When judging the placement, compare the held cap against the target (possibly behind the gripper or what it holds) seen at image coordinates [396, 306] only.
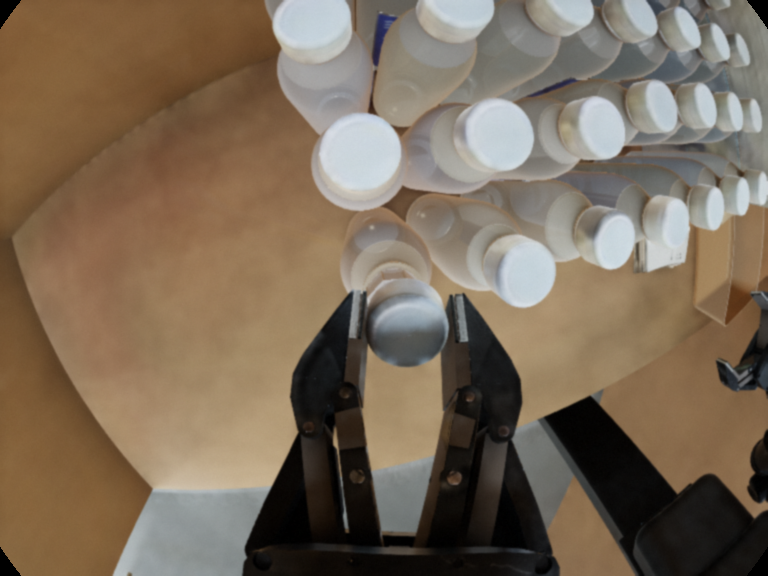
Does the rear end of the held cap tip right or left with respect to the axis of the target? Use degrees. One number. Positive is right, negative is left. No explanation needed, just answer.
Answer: -6.4

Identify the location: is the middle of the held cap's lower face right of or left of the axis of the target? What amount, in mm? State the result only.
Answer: 2.7 mm right

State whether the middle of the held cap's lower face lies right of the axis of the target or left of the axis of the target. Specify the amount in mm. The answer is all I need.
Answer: 2.7 mm right

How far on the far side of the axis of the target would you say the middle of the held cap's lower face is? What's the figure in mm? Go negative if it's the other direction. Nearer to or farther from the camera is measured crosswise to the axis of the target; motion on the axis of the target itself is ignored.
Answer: 2.4

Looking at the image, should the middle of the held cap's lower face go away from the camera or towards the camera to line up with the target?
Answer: Towards
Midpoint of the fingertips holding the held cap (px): (406, 315)
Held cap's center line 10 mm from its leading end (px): (406, 325)
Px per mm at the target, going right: 2.3
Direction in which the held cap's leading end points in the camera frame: [0.02, -0.37, 0.93]
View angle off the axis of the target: 23.1°
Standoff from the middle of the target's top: 4.5 mm
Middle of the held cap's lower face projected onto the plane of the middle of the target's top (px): (404, 309)
